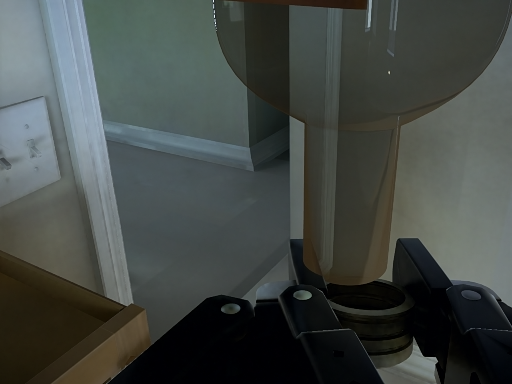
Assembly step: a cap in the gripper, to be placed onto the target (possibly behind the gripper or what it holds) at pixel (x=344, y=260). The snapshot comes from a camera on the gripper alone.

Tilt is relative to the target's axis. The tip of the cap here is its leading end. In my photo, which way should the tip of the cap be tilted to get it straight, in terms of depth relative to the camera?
Toward the camera
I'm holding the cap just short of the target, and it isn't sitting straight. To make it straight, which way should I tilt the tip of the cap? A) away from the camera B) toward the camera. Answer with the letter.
B
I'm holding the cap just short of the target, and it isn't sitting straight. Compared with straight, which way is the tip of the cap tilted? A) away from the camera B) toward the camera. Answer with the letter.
A
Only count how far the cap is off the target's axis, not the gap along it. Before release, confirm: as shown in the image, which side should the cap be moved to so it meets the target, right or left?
Left
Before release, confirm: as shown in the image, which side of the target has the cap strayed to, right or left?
Right
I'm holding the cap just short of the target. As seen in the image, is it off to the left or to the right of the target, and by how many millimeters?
To the right, 6.2 mm
